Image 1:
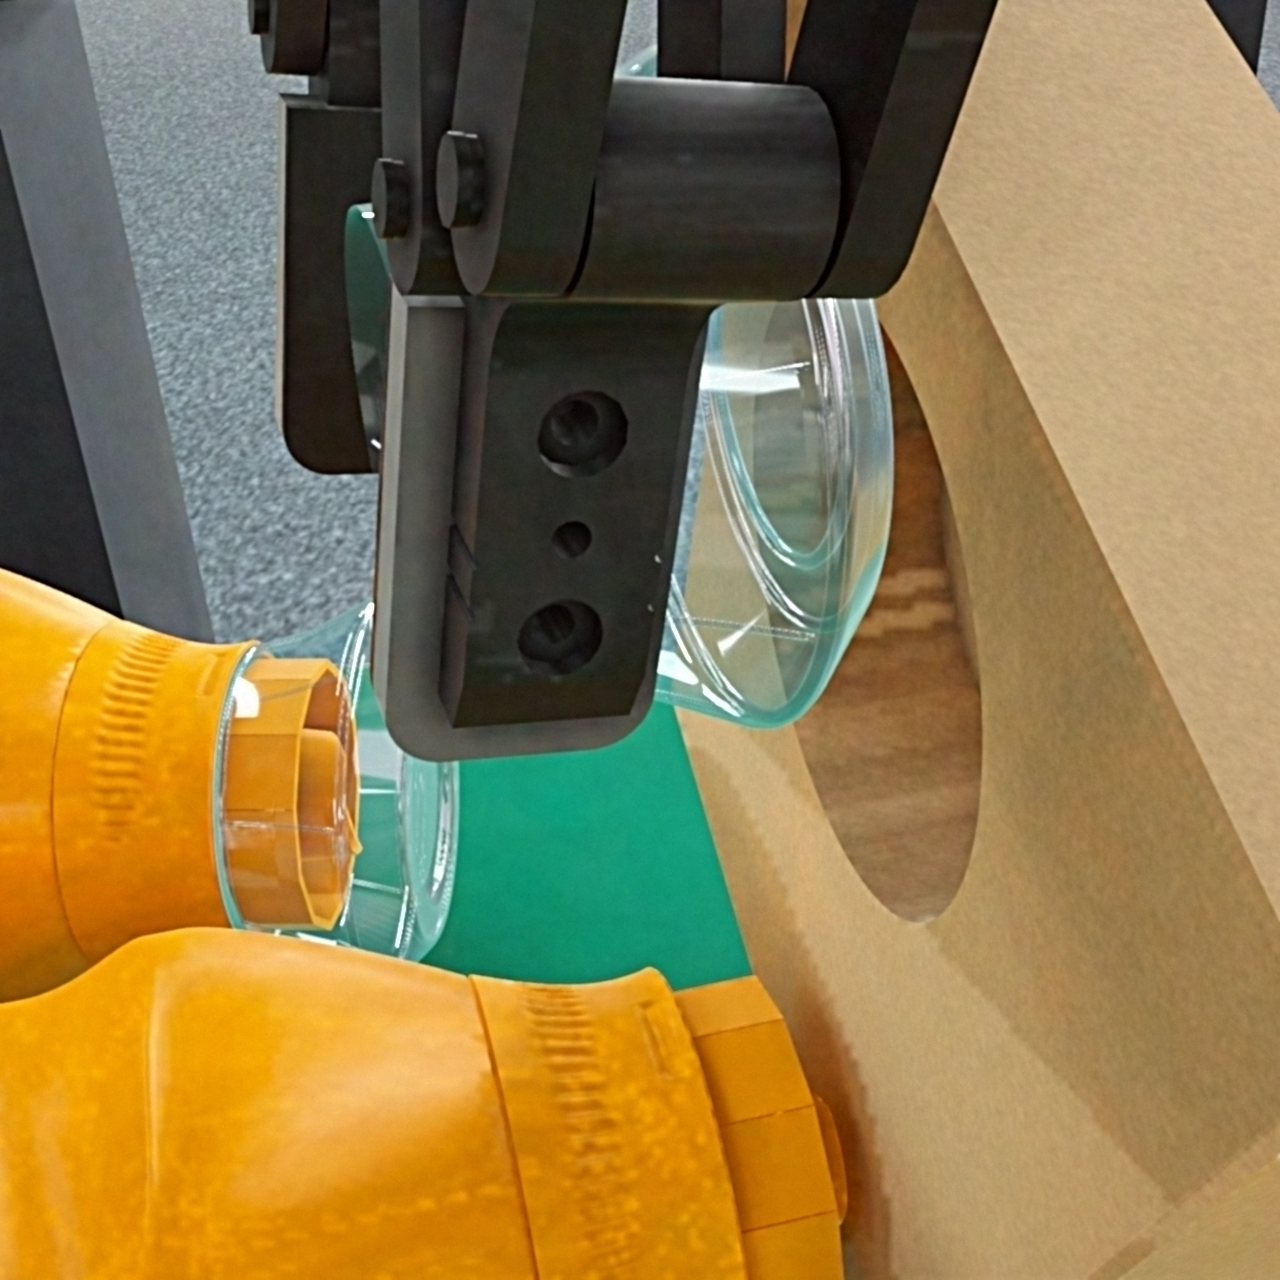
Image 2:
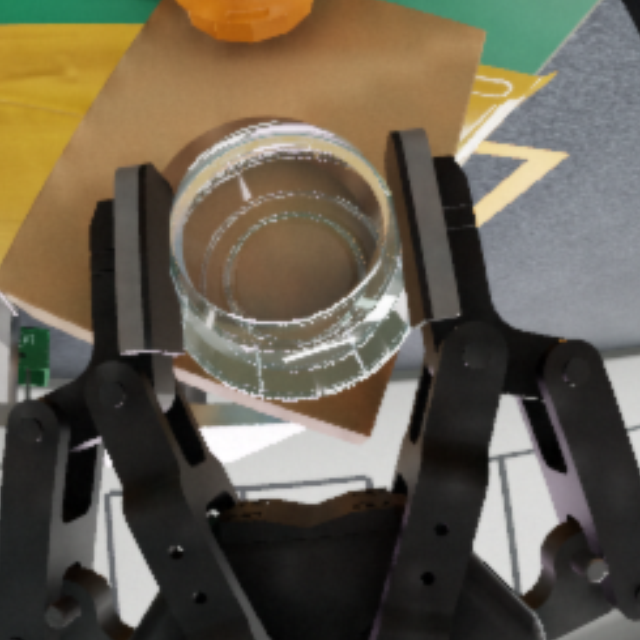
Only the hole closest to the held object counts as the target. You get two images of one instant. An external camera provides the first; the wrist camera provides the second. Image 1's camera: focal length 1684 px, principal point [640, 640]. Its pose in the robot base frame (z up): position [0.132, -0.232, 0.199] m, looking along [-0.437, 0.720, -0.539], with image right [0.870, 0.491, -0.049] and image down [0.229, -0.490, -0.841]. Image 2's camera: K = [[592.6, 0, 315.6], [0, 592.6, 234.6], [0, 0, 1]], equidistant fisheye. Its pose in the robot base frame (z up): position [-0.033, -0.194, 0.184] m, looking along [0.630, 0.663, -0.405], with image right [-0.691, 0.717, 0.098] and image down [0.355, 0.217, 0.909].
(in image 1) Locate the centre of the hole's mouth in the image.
[848, 599]

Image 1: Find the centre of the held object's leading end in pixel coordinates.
[787, 383]

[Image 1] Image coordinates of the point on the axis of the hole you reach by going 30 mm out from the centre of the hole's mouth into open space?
[553, 651]

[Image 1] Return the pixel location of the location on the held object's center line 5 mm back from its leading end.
[738, 391]

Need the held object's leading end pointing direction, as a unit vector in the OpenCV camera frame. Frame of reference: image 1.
[0.95, -0.19, 0.24]

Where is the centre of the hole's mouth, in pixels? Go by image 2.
[262, 212]

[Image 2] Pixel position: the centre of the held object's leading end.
[294, 277]

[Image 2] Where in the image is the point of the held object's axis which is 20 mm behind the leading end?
[286, 248]

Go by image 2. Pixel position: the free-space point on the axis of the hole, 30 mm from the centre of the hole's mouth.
[253, 154]

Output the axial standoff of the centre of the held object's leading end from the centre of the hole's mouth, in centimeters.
0.40 cm

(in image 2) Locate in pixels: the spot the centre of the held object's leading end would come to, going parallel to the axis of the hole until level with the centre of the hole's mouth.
[294, 283]

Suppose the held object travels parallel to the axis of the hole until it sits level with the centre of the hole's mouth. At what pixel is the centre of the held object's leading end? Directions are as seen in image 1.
[827, 377]

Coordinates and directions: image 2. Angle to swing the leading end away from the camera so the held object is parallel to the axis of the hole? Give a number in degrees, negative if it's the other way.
-1

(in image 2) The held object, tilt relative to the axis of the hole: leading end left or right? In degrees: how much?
right, 4 degrees

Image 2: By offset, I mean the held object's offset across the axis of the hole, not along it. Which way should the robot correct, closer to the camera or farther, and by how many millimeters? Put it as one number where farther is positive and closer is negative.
+21.2 mm

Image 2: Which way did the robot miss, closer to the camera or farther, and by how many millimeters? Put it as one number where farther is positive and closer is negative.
-21.2 mm
